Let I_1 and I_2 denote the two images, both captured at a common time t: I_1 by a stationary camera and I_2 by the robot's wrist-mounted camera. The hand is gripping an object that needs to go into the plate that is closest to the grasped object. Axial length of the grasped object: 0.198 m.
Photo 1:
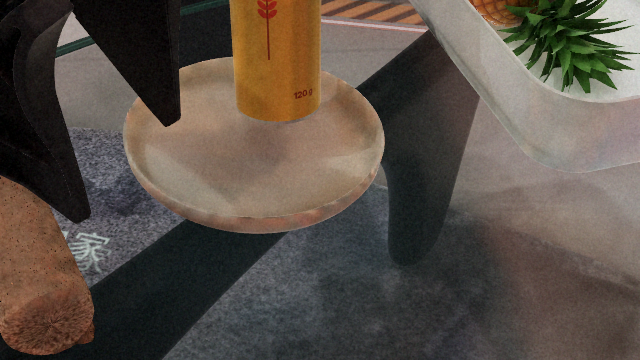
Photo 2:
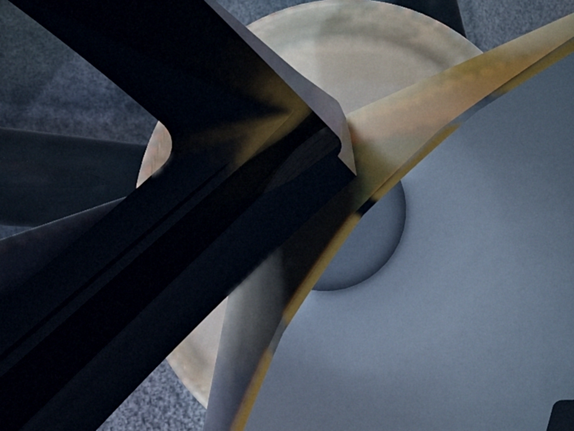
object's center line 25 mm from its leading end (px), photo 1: (277, 74)
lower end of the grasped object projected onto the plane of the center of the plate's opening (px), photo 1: (278, 118)
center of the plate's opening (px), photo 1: (254, 127)
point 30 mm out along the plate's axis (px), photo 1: (254, 96)
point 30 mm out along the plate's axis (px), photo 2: (390, 233)
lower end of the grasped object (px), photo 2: (327, 212)
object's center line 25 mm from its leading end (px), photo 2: (337, 221)
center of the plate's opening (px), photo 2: (363, 231)
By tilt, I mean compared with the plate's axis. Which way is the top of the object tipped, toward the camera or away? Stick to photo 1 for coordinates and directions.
away
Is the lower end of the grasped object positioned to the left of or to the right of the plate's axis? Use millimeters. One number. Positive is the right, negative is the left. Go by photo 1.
18
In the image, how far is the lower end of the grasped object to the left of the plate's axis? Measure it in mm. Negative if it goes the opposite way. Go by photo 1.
-18
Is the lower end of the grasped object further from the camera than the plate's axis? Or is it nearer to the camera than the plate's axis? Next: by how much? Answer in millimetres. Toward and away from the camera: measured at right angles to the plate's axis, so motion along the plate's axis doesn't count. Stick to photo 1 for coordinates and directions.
12 mm further
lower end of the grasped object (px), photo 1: (278, 104)
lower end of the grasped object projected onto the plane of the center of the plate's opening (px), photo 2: (318, 213)
